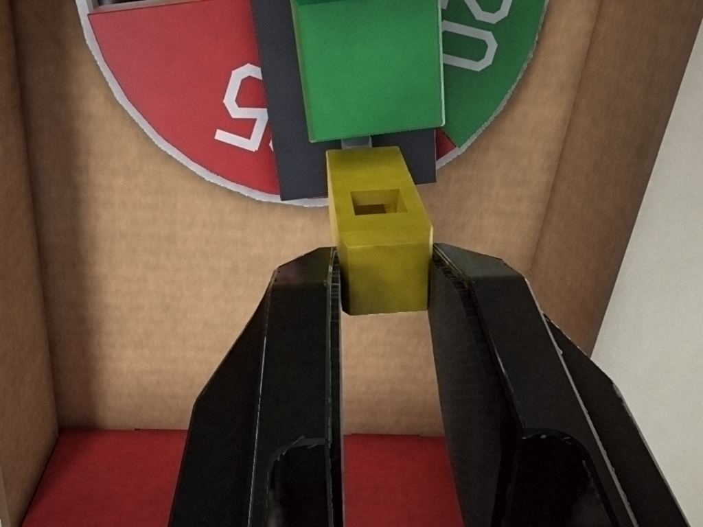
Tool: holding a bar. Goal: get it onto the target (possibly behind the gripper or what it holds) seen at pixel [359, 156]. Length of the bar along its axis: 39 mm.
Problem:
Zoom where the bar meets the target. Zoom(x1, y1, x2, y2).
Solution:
zoom(280, 100, 450, 270)
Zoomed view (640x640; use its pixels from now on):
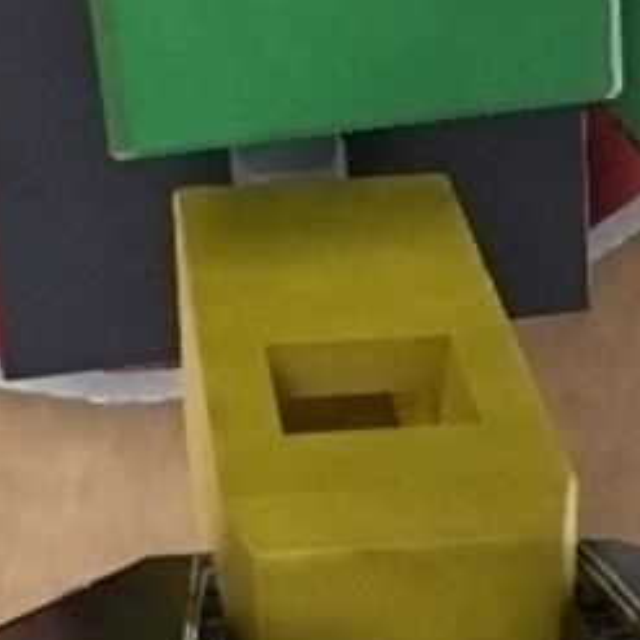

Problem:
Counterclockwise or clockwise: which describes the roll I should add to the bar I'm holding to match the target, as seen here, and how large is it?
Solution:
Counterclockwise, 3.5°.

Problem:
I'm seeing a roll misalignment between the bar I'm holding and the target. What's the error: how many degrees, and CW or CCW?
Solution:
3.5° CW

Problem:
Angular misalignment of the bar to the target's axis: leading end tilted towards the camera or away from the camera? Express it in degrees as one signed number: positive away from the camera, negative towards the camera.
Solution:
-0.6

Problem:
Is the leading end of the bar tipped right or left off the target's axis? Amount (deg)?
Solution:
right, 0.6°

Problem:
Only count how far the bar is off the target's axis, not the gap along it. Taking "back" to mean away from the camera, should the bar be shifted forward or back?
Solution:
back

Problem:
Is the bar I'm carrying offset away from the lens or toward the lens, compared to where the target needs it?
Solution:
It's offset toward the lens.

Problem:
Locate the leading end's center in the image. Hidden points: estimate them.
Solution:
[313, 306]

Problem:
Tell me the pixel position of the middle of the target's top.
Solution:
[298, 211]

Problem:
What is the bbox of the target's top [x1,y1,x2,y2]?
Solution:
[246, 159, 349, 261]

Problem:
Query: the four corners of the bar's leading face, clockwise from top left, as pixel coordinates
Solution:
[173, 186], [446, 171], [445, 420], [186, 436]

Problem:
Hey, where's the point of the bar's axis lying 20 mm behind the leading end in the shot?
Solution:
[356, 472]

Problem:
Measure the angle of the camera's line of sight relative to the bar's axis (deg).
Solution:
22.9°

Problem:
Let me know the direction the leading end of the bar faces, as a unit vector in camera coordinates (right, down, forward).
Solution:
[-0.08, -0.48, 0.87]

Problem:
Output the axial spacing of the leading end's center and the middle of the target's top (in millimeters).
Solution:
23.0 mm

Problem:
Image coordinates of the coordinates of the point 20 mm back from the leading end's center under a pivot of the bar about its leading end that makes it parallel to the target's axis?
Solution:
[359, 467]

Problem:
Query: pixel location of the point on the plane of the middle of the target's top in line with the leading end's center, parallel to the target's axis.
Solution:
[272, 166]
